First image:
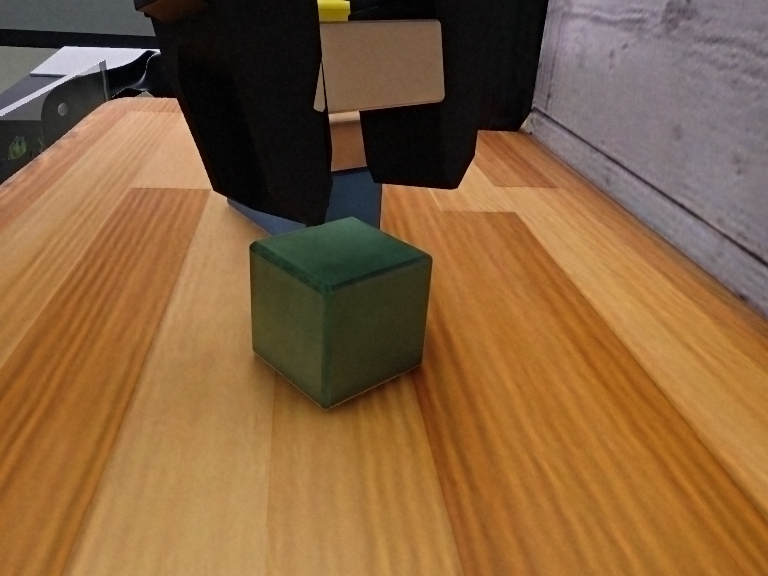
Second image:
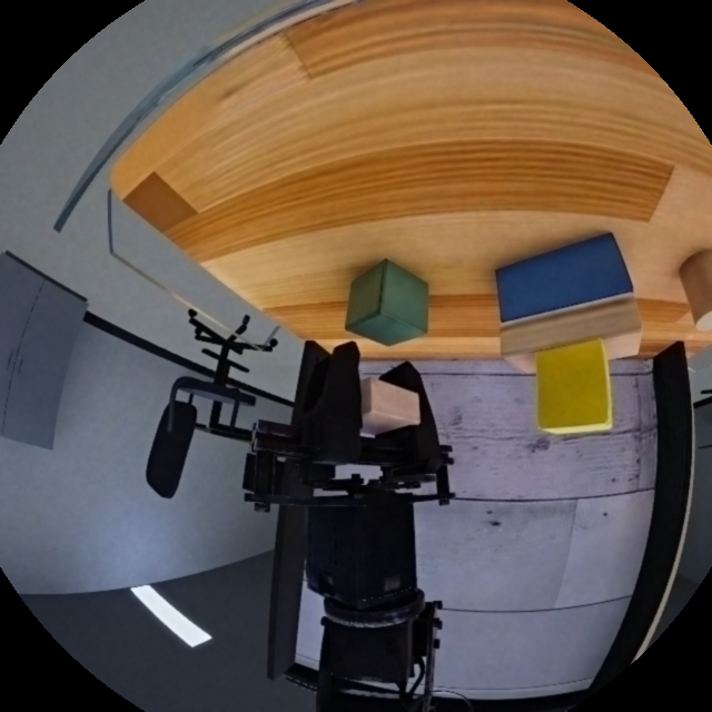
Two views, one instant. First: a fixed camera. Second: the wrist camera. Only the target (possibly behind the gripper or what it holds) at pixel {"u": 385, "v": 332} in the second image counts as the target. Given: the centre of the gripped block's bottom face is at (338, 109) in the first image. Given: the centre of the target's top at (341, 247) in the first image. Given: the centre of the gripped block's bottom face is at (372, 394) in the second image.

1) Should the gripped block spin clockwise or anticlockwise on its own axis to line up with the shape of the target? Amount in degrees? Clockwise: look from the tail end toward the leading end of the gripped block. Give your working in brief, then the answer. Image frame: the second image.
Across its leading end, its midline runs from (346, 385) to (394, 400)
Matched to the target, that would run from (344, 386) to (396, 400)
So it's rolled about 6° clockwise
So: Anticlockwise, 6°
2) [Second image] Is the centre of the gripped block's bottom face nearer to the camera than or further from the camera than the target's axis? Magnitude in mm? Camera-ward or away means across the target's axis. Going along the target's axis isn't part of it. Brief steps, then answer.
The second image: leading end at (372, 394), target at (385, 332)
The first image: leading end at (338, 109), target at (341, 247)
Let g be the gap along the axis, d the offset away from the second image's camera, and s the offset to the right in the second image
s ≈ -2.9 mm
In the second image it looks 27.8 mm out along the axis: 0.92 g + 0.39 d = 27.8
In the first image it looks -1.4 mm across the axis (right is positive): 0.97 d + 0.23 s = -1.4
Solving: g = 30.5 mm, d = -0.8 mm
So: Nearer, 0.8 mm
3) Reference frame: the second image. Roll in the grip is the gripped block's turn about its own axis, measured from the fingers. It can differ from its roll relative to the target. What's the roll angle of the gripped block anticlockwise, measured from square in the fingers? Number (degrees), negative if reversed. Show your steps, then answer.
Across its leading end, its midline runs from (346, 385) to (394, 400)
Square in the fingers, that would run from (343, 387) to (397, 399)
So it's rolled about 8° clockwise
So: -8
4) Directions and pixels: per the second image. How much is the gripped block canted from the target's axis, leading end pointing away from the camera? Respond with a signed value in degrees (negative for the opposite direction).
9
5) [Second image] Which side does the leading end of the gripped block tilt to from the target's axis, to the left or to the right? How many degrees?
Left, 7°
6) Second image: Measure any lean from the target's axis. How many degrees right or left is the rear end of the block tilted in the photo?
7° right.
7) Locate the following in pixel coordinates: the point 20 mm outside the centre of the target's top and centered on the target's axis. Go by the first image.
(344, 158)
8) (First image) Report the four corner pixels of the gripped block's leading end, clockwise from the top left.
(236, 116), (360, 103), (447, 101), (309, 117)
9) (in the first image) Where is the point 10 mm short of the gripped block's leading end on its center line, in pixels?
(333, 54)
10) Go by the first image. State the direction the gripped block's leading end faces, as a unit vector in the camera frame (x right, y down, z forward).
[0.07, 0.95, 0.31]
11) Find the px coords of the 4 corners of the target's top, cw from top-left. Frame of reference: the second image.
(342, 330), (380, 312), (428, 335), (388, 347)
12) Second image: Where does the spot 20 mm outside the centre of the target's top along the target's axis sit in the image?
(381, 372)
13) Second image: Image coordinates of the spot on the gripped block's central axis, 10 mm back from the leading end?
(372, 415)
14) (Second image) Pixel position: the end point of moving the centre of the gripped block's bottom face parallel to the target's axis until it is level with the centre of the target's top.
(379, 331)
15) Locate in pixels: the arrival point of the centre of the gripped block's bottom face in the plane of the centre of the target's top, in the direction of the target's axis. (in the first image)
(334, 252)
